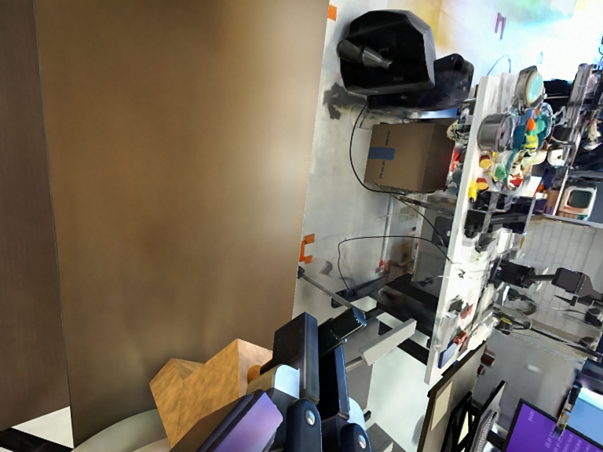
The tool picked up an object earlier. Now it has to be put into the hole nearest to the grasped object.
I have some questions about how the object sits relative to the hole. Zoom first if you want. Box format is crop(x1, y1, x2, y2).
crop(190, 300, 330, 440)
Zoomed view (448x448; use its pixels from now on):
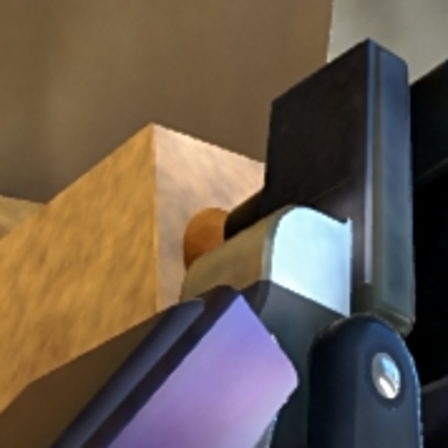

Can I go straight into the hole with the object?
Yes. It's lined up and straight, so push it straight in.
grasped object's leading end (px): [252, 245]
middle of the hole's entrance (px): [226, 264]
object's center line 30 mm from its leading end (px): [397, 148]
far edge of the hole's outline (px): [258, 243]
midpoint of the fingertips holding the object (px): [376, 103]
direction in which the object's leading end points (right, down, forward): [-0.72, 0.62, 0.31]
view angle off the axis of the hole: 50.3 degrees
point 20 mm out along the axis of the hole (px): [318, 201]
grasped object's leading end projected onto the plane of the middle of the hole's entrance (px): [219, 268]
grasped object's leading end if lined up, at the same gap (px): [259, 242]
